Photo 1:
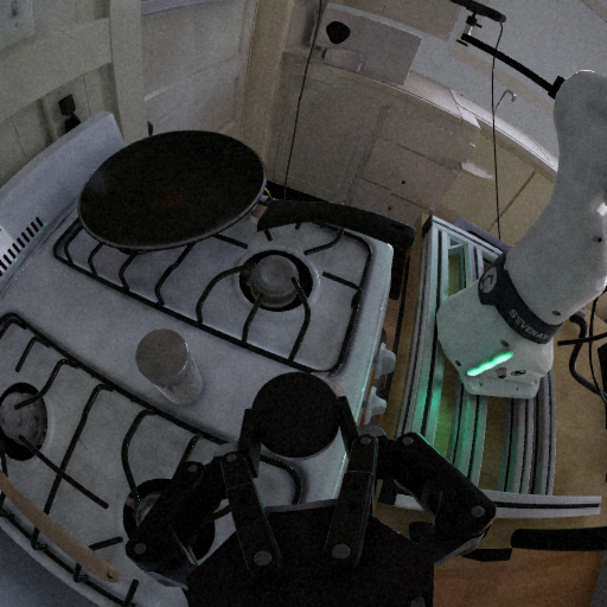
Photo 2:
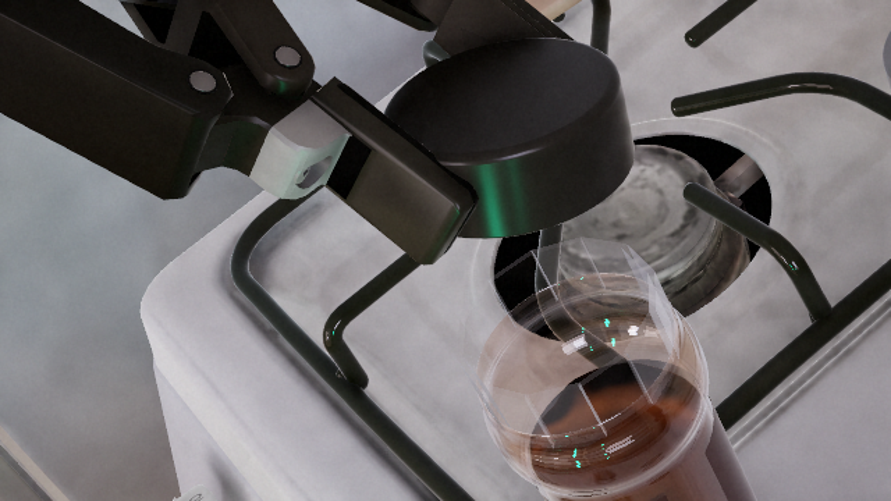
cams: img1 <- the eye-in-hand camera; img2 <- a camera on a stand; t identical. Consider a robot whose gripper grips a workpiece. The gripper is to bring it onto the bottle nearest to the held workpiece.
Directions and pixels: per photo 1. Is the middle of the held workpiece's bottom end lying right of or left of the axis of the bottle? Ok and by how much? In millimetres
left, 21 mm
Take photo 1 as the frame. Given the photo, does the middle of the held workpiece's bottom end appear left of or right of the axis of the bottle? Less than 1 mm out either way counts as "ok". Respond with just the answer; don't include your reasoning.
left
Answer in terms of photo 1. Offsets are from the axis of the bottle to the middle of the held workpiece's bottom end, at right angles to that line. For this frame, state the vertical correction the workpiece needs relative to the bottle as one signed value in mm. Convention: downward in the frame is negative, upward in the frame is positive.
+16 mm
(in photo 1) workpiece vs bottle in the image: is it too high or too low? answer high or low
low
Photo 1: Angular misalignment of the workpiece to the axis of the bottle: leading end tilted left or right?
right
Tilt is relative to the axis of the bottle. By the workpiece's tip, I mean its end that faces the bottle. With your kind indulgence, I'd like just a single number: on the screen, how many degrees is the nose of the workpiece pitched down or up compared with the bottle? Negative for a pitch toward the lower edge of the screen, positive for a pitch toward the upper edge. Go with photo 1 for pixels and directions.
-3°
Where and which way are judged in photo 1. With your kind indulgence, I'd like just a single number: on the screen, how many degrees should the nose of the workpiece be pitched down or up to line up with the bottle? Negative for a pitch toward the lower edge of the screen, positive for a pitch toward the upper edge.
+3°
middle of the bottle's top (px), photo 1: x=323, y=401
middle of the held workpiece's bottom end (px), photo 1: x=297, y=419
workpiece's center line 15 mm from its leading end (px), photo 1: x=295, y=414
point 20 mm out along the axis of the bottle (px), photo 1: x=331, y=394
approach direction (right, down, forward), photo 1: [-0.18, 0.51, 0.84]
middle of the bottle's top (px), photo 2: x=553, y=315
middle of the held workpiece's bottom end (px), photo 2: x=516, y=171
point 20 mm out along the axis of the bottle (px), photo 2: x=517, y=247
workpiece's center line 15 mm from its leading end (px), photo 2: x=502, y=109
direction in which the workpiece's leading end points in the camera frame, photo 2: [0.22, 0.81, 0.54]
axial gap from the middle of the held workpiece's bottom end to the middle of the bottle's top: 18 mm
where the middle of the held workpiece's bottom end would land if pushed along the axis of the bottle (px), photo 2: x=547, y=230
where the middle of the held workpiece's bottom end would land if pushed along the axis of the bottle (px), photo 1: x=293, y=424
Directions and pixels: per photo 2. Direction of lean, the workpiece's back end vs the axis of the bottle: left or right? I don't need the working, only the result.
right
